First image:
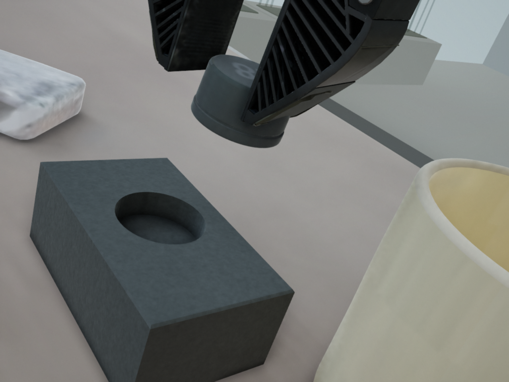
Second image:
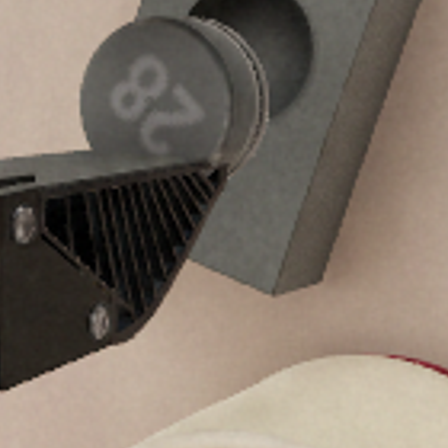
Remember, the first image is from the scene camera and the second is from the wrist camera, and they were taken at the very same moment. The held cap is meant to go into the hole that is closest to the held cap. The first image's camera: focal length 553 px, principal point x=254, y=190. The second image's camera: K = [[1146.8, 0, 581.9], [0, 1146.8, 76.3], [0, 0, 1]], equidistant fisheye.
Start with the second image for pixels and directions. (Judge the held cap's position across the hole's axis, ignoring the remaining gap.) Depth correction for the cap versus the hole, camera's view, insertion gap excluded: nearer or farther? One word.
farther
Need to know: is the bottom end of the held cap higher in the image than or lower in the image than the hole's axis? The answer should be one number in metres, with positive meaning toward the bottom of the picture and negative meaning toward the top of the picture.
0.0120
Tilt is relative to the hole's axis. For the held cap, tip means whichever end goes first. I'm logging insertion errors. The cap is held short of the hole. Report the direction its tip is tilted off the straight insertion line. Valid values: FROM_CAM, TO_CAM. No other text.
FROM_CAM
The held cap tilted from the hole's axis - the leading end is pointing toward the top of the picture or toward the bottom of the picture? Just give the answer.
up
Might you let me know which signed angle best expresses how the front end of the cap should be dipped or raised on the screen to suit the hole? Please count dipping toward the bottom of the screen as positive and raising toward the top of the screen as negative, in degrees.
+4°
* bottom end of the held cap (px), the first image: x=235, y=123
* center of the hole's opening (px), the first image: x=161, y=216
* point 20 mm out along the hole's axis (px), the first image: x=174, y=167
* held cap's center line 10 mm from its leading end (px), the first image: x=247, y=95
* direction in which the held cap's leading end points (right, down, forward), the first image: [-0.37, 0.81, 0.46]
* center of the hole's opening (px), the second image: x=243, y=51
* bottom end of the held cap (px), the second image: x=191, y=102
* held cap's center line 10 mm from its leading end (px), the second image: x=169, y=103
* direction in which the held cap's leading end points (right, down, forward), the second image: [0.07, 0.00, 1.00]
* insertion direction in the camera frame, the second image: [0.09, 0.08, 0.99]
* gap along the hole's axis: 0.0420 m
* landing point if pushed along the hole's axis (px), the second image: x=271, y=113
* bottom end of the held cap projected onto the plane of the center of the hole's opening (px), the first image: x=202, y=229
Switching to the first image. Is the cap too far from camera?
No
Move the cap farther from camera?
Yes
